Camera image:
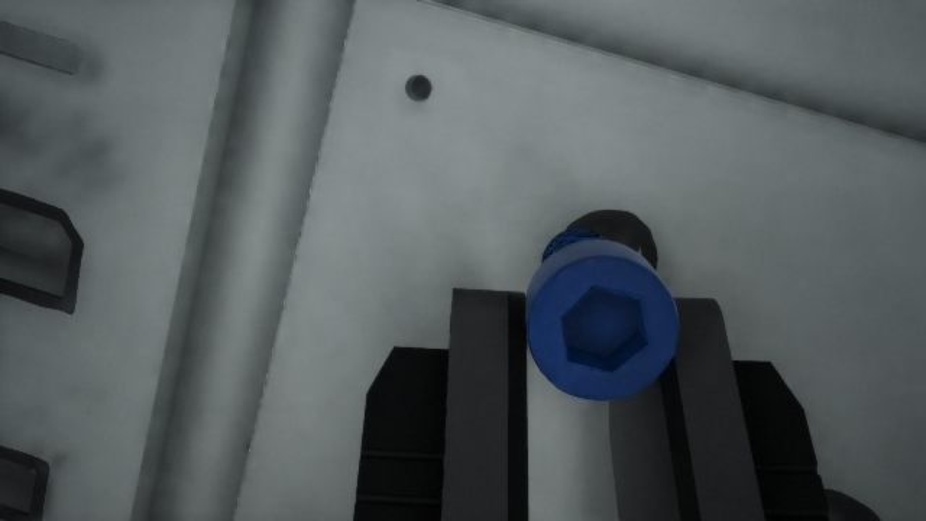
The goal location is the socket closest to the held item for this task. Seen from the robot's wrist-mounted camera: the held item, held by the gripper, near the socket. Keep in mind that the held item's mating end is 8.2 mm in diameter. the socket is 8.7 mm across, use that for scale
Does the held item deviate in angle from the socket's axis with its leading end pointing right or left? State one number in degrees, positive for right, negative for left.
-5

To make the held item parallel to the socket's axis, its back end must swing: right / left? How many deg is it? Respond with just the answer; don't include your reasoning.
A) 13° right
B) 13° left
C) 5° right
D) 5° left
D

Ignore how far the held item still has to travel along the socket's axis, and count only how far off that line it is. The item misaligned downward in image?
No

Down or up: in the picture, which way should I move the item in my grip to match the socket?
down

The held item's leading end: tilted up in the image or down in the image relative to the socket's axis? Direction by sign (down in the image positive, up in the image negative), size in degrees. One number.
+3

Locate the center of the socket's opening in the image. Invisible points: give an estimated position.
[607, 258]

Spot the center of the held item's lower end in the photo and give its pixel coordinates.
[577, 263]

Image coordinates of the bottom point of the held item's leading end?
[576, 299]

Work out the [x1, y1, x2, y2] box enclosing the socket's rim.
[572, 225, 642, 291]

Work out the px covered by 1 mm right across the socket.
8.0

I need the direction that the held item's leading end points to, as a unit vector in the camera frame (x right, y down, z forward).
[0.05, -0.19, 0.98]

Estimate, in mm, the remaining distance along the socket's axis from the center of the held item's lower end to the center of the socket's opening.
Hard to tell when looking along the axis: probably 6 to 20 mm. A look from the side would settle it.

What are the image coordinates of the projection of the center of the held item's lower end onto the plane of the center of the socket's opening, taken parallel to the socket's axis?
[581, 235]

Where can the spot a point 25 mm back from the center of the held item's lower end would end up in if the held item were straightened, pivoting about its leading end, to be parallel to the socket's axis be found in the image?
[568, 330]
